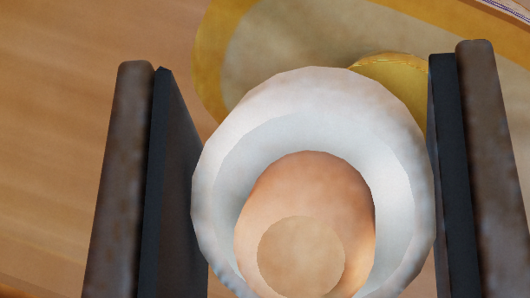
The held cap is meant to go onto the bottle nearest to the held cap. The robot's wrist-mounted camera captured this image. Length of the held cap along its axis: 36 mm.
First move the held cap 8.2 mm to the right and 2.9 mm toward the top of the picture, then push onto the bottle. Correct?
No. Swing the held cap's back end 6° to the left, pivoting on its leading end. Then make that move, and slide it straight on.
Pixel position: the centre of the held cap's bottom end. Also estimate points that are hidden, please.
[320, 173]
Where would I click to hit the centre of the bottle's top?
[384, 145]
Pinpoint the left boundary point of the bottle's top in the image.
[299, 142]
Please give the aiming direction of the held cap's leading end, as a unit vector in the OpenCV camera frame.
[0.14, -0.15, 0.98]
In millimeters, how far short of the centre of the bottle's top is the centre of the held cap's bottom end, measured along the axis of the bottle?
Hard to tell when looking along the axis: roughly 0 to 14 mm. A look from the side would settle it.
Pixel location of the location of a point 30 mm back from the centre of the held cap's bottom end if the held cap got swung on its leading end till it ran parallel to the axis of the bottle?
[276, 230]
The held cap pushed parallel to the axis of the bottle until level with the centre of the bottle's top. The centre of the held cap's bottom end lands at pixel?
[328, 162]
